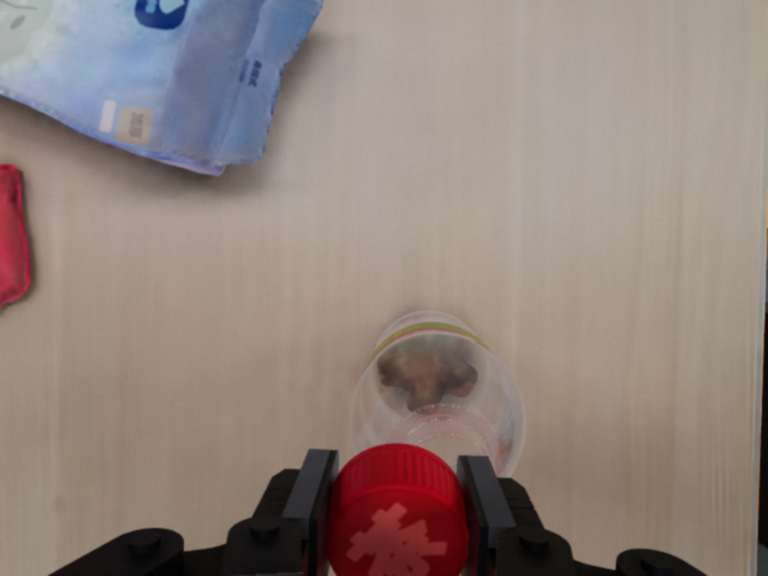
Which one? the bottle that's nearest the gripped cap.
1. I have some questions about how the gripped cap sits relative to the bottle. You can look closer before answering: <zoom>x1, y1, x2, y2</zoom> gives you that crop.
<zoom>300, 216, 660, 576</zoom>
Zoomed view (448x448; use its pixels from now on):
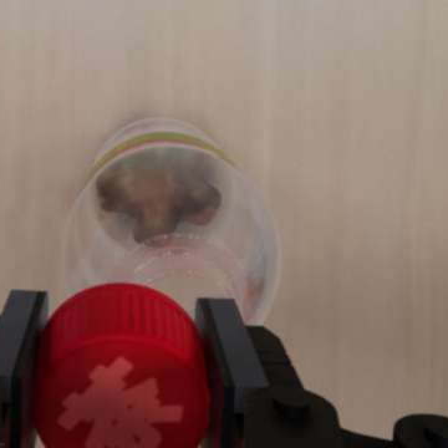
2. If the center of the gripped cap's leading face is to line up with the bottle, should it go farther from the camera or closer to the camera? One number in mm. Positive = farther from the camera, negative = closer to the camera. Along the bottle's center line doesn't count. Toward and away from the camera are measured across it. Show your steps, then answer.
Leading end at (120, 356), bottle at (182, 332)
Gap along the axis ≈ 15.0 mm
Pushed straight on, it lands at (123, 329)
Its miss has a component of 3.2 px closer to the camera
Scale that way ≈ 5.05 px/mm
Offset = 3.2 / 5.05 = 0.6 mm
Final answer: 0.6
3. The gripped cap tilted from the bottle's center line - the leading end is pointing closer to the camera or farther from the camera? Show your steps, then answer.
If it were straight, the gripped cap would be seen about 20° from end-on
It's seen about 33° from end-on
Its tail end leans 33 - 20 = 13° farther from the camera, so its leading end points closer to the camera
Final answer: closer
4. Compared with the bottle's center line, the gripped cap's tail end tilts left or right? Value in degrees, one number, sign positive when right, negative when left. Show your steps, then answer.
Leading end at (120, 356)
10 mm back along its center line: (120, 391)
If it were straight, that would be at (118, 377)
The difference has a component of 1.3 px right
At about 6.02 px/mm, that's 1.3 / 6.02 = 0.2 mm
Its tail end leans asin(0.2 / 10) = 1° that way, so its leading end points left
Final answer: 1
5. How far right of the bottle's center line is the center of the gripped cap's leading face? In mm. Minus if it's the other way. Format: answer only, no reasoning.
-11.6
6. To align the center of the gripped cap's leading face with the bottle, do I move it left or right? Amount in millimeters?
11.6 mm right
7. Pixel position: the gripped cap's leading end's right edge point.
(203, 355)
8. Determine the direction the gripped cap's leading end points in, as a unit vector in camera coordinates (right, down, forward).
[0.03, -0.25, 0.97]
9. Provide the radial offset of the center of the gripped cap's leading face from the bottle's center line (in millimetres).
11.6
